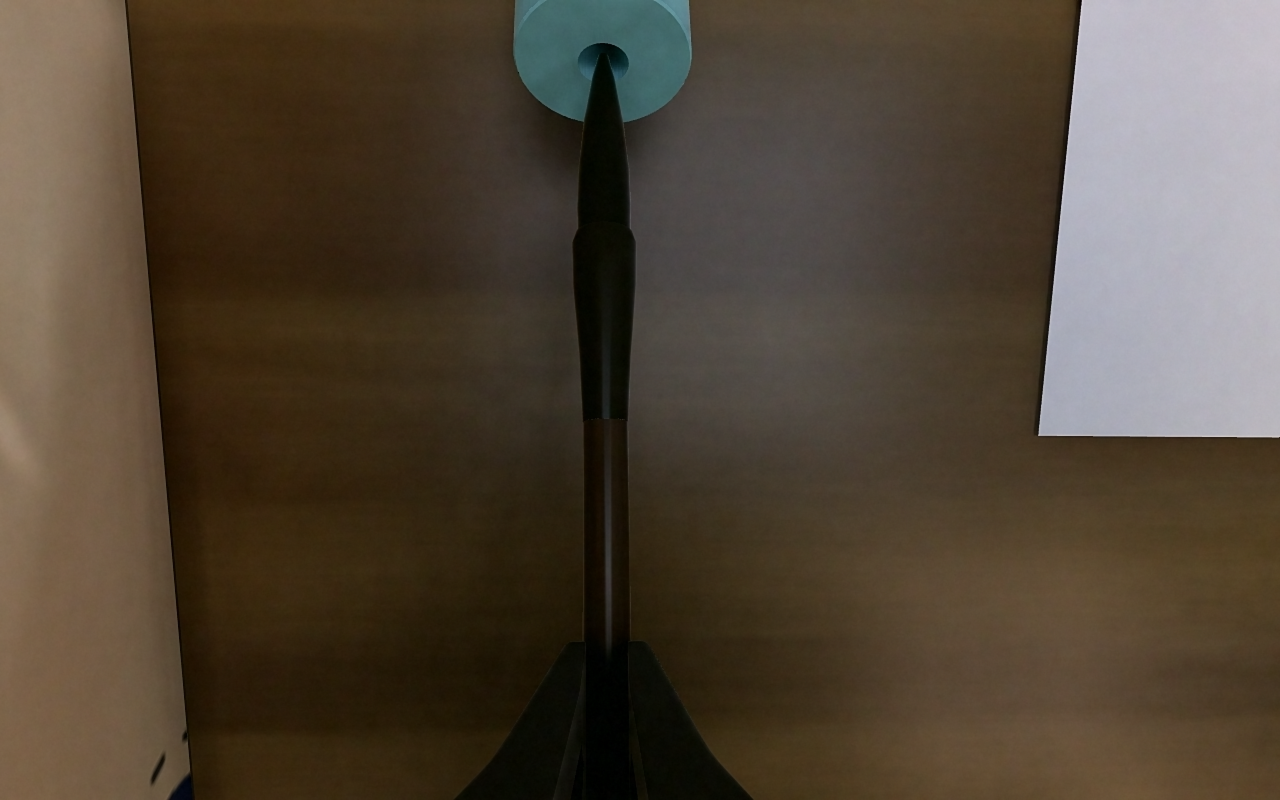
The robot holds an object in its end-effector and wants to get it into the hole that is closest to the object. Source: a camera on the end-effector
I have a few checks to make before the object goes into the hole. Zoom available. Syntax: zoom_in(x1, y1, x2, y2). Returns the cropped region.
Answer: zoom_in(490, 0, 740, 250)
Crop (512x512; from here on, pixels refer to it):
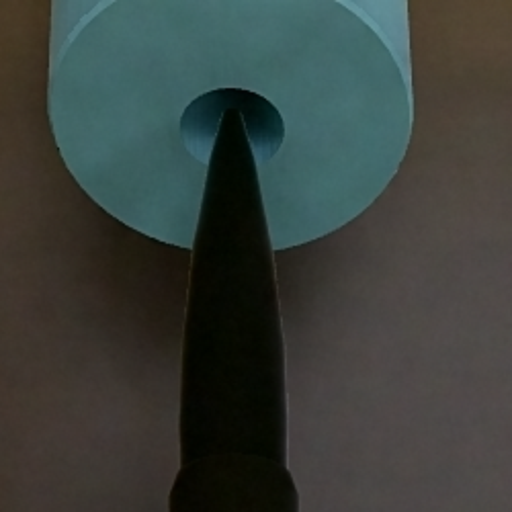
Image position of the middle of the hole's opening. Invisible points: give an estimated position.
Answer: [231, 130]
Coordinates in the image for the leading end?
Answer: [231, 110]
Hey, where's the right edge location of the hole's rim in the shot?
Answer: [284, 131]
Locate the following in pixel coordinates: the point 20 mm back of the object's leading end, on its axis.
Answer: [232, 299]
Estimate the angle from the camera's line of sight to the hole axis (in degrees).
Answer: 46°
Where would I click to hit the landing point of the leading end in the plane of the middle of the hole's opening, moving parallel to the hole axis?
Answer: [231, 94]
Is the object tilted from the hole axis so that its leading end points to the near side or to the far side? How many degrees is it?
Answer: near side, 5°
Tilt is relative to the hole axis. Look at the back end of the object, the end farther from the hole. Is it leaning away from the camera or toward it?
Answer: Away
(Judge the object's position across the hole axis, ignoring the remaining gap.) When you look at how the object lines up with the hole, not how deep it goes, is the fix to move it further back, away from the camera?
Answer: Yes
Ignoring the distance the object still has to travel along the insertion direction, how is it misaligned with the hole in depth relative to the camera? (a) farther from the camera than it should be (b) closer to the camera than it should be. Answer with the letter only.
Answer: b
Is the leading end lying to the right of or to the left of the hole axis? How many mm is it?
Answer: 0.0 mm
